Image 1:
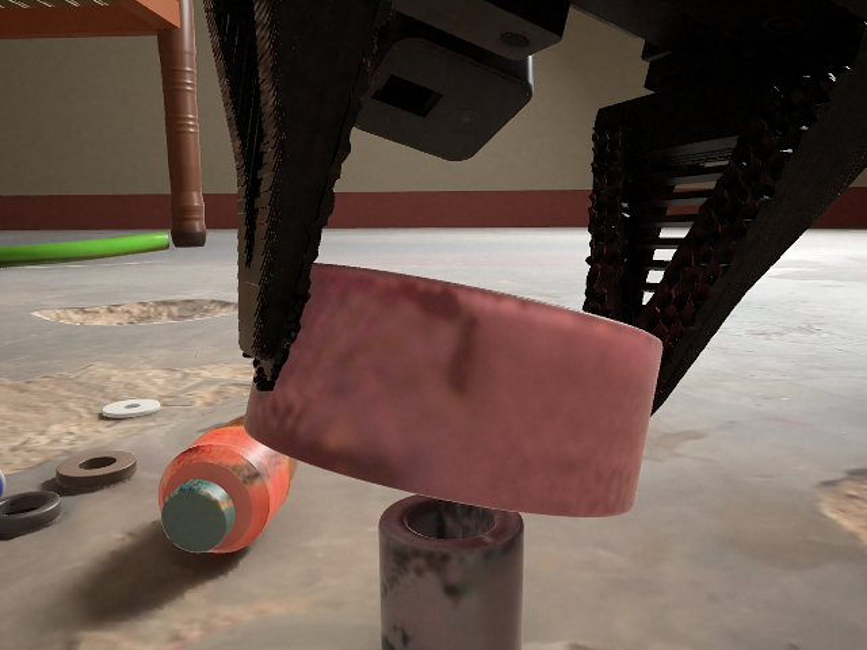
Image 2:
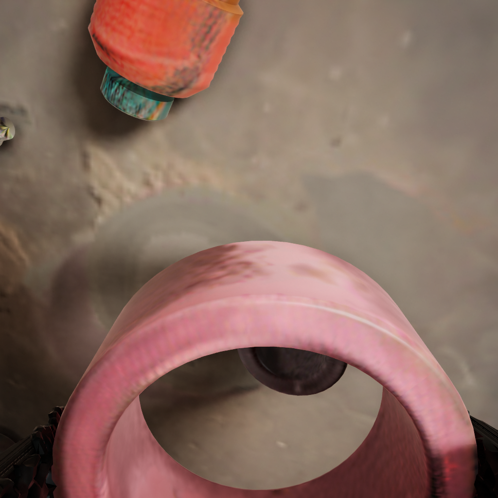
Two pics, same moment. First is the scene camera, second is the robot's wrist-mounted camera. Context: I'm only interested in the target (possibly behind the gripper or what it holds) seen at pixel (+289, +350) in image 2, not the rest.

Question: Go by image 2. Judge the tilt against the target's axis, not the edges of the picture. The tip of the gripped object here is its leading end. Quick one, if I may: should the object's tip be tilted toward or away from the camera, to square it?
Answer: Toward
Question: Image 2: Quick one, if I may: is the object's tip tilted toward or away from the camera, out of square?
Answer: Away
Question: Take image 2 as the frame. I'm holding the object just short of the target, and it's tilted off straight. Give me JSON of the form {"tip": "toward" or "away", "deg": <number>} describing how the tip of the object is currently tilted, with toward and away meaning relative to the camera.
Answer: {"tip": "away", "deg": 11}
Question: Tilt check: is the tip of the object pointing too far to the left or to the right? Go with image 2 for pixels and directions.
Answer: left
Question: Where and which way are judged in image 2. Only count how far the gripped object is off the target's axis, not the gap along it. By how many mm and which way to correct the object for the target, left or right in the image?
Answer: 3.2 mm right
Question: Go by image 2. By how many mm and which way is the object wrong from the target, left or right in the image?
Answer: 3.2 mm left
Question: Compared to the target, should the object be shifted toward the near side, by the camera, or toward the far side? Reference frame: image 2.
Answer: Toward the near side, 3.5 mm.
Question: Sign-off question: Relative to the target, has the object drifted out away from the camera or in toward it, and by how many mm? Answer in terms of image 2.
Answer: Out away from the camera, 3.5 mm
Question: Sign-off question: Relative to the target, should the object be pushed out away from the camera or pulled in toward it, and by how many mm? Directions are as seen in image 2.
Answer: In toward the camera, 3.5 mm
